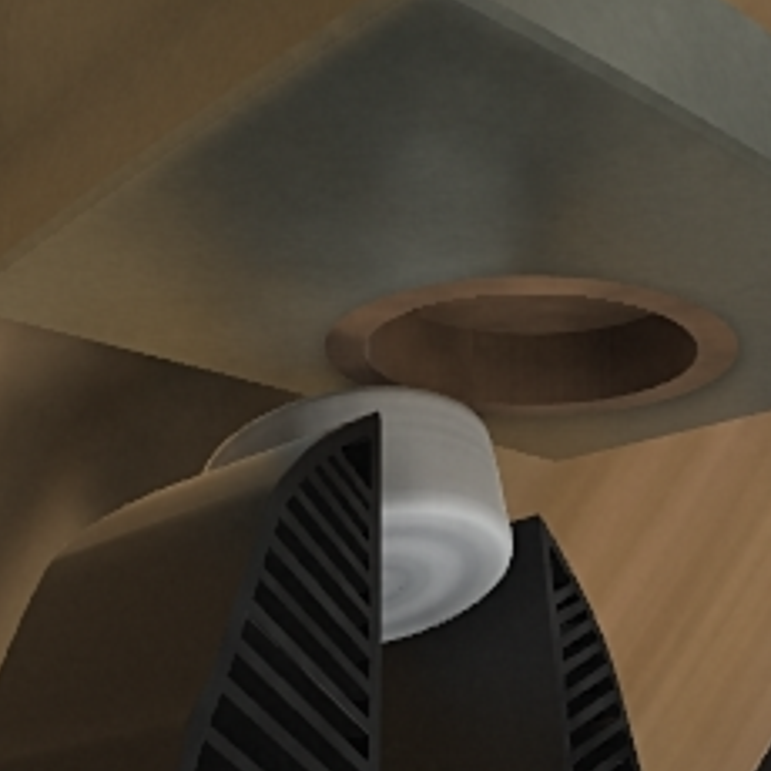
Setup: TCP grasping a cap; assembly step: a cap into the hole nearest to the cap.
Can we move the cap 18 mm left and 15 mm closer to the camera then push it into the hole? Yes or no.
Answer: No. That move goes the wrong way. Tilt the cap's rear end 13° left and 18° farther from the camera, pivoting on its leading end. Shift the cap 18 mm right and 15 mm closer to the camera. Then push it straight in.
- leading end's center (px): (345, 474)
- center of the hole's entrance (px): (531, 355)
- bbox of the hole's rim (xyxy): [365, 293, 697, 404]
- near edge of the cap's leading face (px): (326, 390)
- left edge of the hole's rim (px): (364, 351)
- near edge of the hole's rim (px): (545, 293)
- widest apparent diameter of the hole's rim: 333 px
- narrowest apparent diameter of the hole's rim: 111 px
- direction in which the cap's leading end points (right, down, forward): [-0.22, -0.85, 0.48]
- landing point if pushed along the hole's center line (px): (348, 399)
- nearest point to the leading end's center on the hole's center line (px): (531, 438)
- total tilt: 22°
